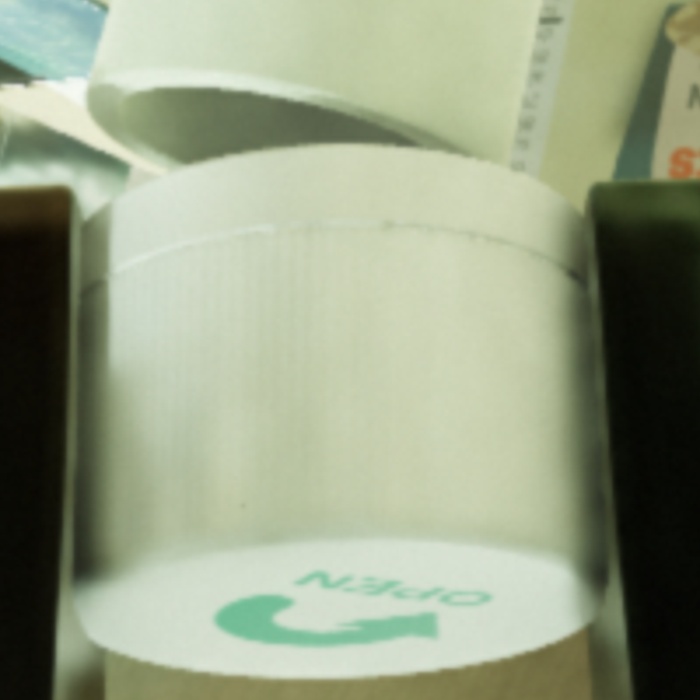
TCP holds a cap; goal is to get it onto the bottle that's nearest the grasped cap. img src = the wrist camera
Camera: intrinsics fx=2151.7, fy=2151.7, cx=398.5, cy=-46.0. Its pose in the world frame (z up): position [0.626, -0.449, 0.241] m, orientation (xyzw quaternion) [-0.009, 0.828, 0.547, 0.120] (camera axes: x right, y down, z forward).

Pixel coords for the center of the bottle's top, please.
(291, 156)
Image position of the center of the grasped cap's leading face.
(333, 259)
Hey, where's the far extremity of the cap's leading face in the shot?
(317, 355)
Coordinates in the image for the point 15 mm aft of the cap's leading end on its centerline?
(338, 511)
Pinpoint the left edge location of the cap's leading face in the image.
(69, 253)
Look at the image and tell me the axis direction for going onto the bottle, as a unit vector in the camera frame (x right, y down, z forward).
[0.21, -0.90, 0.37]
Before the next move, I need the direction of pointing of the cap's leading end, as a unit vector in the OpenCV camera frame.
[-0.03, -0.85, 0.52]
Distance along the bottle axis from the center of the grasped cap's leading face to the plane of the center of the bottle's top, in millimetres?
5 mm
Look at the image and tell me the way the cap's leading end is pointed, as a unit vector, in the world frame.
[0.26, 0.13, -0.96]
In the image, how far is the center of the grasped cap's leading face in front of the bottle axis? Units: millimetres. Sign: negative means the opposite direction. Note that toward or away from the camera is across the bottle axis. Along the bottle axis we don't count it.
-2
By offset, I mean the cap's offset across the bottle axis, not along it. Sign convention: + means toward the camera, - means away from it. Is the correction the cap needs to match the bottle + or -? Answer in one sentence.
The correction is +.
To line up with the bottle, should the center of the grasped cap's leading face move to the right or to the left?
Left
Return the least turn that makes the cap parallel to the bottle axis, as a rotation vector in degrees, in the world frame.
[-8, 15, 0]
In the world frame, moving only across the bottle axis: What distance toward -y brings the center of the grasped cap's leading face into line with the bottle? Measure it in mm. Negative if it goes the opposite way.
3
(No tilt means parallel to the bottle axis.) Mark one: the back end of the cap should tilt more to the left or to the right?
left
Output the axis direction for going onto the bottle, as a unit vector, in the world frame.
[0.00, 0.00, -1.00]
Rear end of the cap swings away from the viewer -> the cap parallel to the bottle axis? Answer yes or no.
Yes
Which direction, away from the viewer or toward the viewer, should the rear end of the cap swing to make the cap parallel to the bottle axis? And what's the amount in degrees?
10.8 degrees away
